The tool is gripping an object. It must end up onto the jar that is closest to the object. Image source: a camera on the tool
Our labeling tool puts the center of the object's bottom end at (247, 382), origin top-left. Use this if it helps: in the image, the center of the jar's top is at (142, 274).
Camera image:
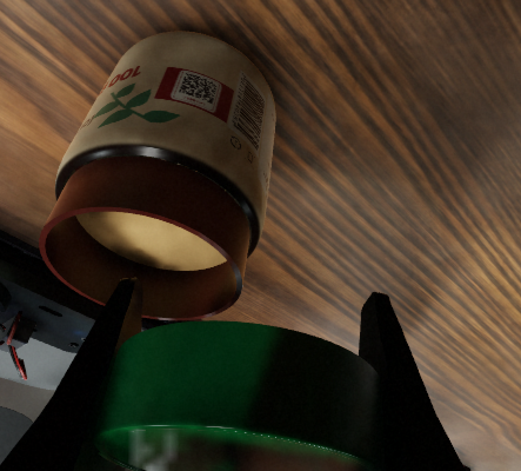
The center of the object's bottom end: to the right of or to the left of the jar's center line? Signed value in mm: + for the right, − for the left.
35

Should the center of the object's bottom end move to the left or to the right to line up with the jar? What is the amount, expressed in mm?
left, 35 mm

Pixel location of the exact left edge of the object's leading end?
(117, 358)

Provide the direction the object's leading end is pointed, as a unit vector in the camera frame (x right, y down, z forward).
[0.10, -0.78, 0.62]

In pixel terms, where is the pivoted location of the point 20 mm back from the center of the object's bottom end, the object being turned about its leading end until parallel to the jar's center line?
(236, 467)

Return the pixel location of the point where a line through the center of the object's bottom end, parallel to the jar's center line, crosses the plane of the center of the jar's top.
(259, 291)

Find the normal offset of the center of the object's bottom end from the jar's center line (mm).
35 mm
